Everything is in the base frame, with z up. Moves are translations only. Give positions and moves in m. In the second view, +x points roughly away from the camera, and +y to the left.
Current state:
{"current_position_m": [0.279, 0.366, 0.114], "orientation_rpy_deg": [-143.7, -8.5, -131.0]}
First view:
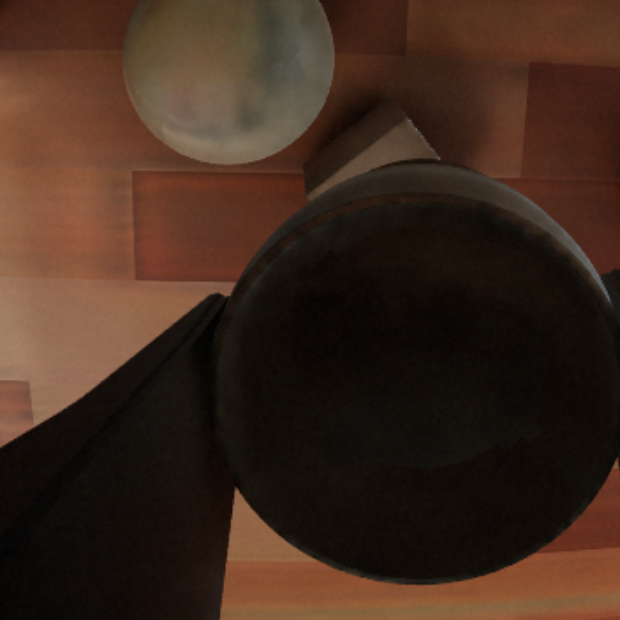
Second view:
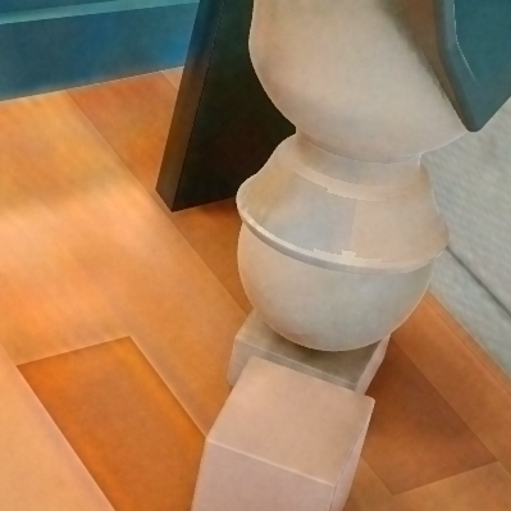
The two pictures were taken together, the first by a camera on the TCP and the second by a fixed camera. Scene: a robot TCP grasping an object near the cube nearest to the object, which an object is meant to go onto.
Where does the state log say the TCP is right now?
[0.279, 0.366, 0.114]
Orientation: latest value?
[-143.7, -8.5, -131.0]
